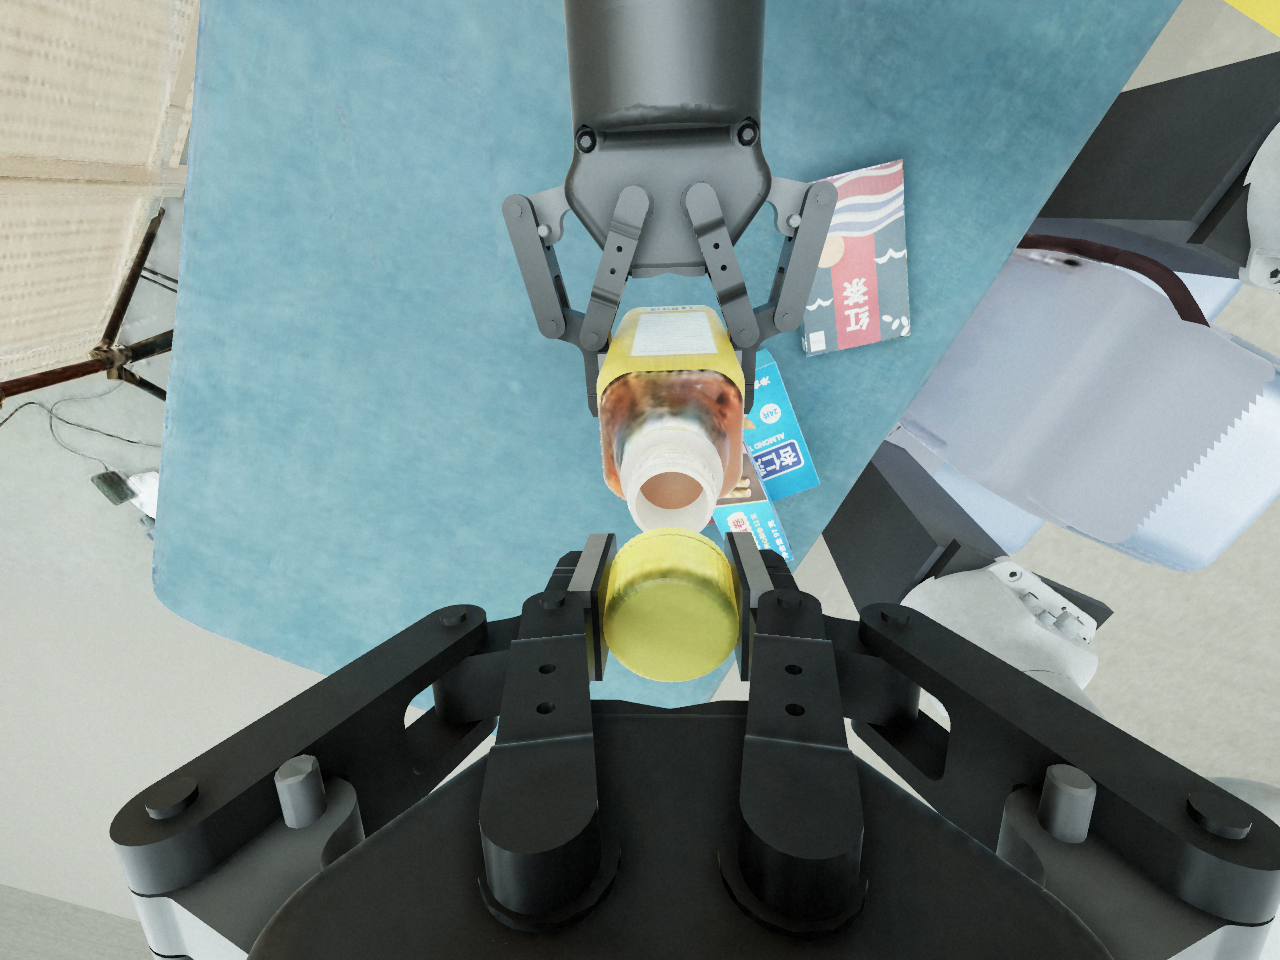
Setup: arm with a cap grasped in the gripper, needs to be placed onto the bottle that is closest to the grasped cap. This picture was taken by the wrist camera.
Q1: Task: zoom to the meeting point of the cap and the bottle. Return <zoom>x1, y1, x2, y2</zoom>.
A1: <zoom>580, 420, 820, 660</zoom>
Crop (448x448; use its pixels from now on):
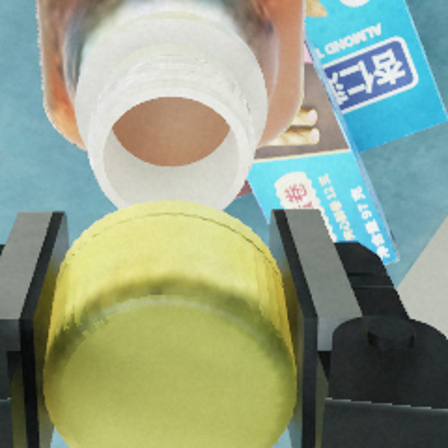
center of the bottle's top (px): (171, 158)
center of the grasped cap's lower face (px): (168, 295)
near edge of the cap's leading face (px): (169, 196)
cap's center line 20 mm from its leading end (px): (169, 392)
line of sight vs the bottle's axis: 27°
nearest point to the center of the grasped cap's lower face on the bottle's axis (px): (171, 257)
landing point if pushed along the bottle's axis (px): (169, 192)
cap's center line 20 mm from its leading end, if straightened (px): (168, 391)
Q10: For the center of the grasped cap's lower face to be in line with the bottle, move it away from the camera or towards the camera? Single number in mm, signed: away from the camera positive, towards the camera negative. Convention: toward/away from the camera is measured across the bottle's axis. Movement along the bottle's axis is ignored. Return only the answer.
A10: -6.0
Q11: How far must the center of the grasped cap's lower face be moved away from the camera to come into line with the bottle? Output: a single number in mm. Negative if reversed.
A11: -6.0
